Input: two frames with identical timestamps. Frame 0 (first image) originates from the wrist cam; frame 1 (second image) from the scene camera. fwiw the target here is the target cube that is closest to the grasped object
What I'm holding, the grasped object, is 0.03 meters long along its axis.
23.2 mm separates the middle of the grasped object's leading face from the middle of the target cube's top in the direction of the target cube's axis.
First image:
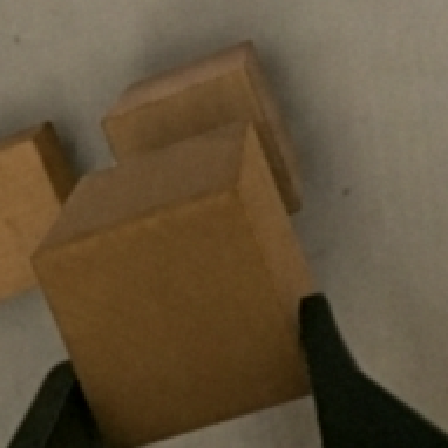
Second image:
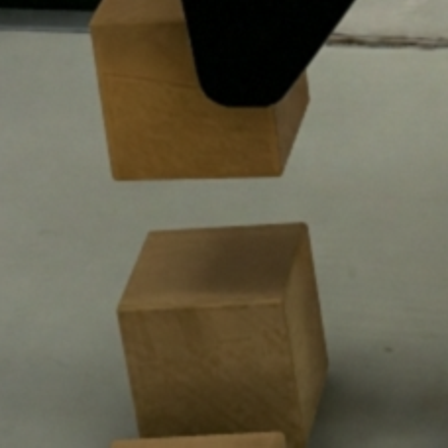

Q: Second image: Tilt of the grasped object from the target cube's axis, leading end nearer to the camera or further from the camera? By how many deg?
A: 1 degree further
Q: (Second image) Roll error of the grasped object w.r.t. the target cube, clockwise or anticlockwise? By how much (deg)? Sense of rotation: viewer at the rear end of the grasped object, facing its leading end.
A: 1 degree clockwise
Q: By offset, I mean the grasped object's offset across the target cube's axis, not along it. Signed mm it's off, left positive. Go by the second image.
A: -3.5 mm
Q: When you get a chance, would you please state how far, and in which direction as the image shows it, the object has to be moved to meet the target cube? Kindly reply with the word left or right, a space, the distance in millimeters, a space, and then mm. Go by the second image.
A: left 3.5 mm
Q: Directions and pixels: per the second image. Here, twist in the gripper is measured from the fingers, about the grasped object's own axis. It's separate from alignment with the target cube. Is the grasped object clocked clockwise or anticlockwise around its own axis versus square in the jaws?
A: anticlockwise
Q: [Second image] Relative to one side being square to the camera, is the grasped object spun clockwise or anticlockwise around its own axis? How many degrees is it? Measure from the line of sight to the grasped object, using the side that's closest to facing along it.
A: 14 degrees clockwise
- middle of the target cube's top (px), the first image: (200, 166)
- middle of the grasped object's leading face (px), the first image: (197, 229)
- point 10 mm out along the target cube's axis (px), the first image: (194, 184)
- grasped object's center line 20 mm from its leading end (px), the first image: (181, 289)
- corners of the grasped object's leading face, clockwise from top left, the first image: (80, 175), (249, 116), (315, 284), (146, 338)
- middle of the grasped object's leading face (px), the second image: (213, 141)
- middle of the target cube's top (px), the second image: (213, 263)
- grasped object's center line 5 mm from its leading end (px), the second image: (209, 115)
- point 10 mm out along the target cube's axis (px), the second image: (204, 212)
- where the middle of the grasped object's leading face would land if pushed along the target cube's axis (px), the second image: (232, 260)
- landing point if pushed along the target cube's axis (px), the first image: (209, 182)
